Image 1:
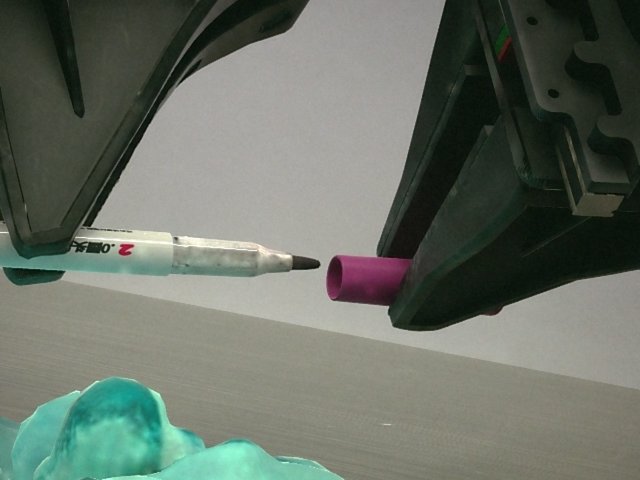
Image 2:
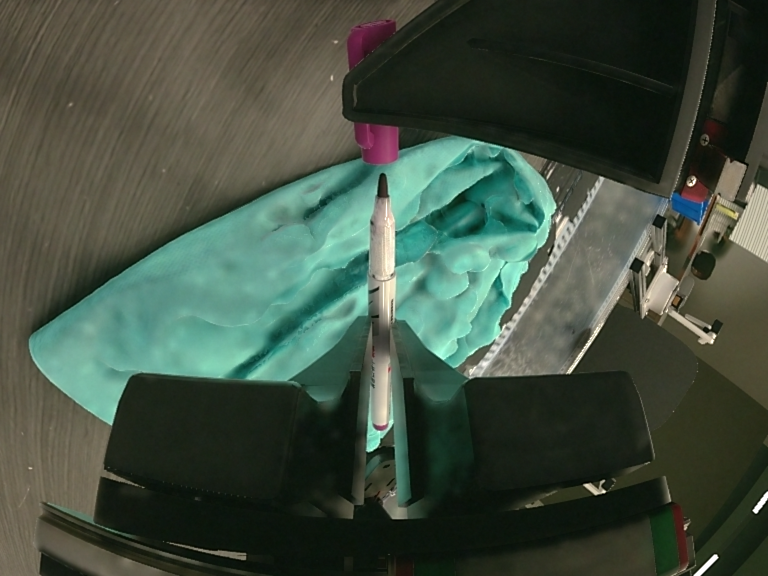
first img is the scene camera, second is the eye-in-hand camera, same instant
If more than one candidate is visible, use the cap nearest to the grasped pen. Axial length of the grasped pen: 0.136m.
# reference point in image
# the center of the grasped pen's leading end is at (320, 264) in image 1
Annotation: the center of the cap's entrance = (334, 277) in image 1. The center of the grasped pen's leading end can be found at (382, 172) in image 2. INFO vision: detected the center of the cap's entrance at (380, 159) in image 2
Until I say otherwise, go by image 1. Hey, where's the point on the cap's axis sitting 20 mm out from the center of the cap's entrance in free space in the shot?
(253, 271)

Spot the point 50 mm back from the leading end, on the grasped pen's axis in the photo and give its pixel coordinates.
(109, 251)

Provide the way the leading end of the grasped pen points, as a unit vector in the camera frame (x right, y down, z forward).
[0.95, 0.06, 0.31]

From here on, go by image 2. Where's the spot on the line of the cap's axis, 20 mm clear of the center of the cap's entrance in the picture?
(383, 217)

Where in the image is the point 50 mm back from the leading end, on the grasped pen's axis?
(381, 302)

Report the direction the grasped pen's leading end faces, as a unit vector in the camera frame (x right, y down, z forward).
[0.01, -0.79, -0.62]

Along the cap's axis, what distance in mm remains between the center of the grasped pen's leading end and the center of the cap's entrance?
3 mm

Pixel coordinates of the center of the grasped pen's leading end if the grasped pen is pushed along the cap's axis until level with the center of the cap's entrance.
(382, 162)

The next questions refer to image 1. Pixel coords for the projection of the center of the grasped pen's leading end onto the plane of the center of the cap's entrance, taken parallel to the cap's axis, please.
(334, 265)

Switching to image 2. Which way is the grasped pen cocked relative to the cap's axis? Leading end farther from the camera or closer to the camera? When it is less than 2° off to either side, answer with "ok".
ok

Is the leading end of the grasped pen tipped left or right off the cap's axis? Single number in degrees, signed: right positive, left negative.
3

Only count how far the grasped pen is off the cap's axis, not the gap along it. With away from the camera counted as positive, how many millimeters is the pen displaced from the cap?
-3 mm

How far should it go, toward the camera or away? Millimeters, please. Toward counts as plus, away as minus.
-3 mm

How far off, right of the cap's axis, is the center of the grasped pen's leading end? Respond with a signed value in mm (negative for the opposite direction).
1

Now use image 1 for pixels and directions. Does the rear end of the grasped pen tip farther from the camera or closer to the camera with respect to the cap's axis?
Farther

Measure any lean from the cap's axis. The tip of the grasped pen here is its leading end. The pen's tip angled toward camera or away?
toward
